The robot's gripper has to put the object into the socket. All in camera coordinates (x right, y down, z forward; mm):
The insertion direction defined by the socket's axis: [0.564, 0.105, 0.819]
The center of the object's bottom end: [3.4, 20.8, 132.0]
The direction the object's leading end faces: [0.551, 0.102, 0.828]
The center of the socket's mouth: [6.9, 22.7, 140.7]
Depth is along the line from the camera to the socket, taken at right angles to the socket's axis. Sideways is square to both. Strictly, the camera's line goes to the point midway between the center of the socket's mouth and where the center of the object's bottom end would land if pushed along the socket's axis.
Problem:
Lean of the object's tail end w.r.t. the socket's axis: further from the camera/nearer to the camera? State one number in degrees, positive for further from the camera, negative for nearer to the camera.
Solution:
-1
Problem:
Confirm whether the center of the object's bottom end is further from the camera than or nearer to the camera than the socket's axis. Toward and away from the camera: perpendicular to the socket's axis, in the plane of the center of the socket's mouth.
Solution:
nearer
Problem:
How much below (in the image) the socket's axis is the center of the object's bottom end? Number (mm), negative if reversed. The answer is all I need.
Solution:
-0.6
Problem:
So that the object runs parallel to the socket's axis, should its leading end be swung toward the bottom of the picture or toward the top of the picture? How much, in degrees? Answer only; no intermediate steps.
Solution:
0°
